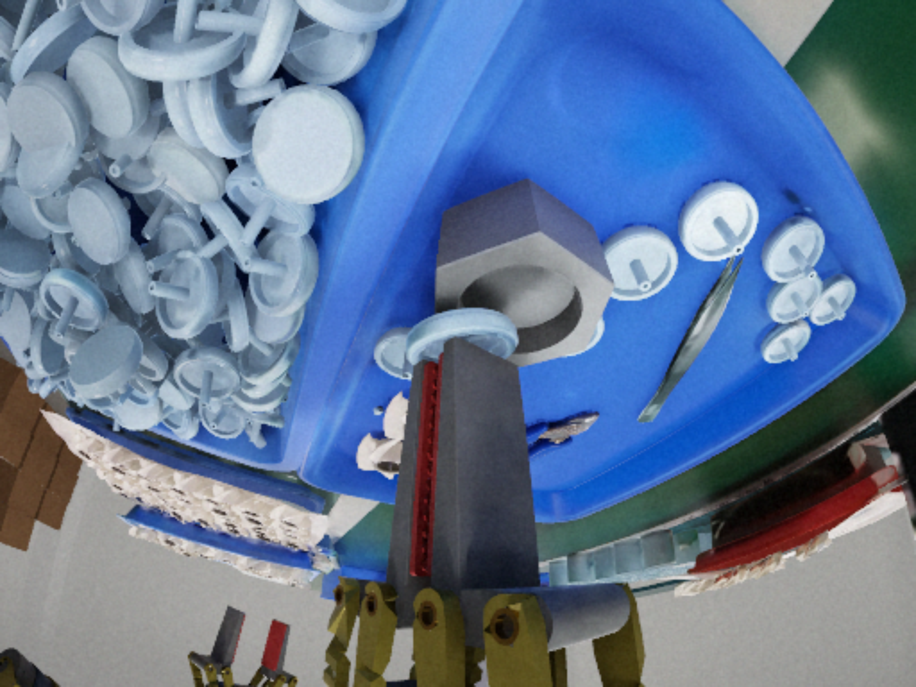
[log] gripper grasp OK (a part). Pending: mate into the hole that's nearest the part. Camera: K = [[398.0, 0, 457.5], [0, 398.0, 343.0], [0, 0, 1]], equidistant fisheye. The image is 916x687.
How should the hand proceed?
Tilt the part's tail end 8.4° to the left and 17.3° nearer to the camera, pivoting on its leading end. Shift the part 17.7 mm to the right. Then push it straight in.
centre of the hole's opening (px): [520, 314]
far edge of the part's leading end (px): [461, 352]
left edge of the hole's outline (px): [456, 315]
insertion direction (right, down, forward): [0.04, -0.77, 0.64]
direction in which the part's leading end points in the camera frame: [-0.13, -0.91, 0.39]
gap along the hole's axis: 5.4 mm
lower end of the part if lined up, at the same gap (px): [521, 327]
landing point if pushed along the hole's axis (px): [460, 319]
